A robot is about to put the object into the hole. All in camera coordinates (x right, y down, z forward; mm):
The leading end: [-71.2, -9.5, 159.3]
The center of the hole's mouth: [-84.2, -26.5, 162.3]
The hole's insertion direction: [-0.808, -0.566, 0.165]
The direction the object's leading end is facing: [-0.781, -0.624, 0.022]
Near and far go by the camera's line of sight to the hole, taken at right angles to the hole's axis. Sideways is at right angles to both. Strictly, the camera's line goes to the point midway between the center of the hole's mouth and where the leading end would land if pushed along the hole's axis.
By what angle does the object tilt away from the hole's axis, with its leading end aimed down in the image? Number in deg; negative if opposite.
-2
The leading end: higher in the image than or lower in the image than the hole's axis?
Lower
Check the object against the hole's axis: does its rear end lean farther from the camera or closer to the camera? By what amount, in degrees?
9 degrees farther
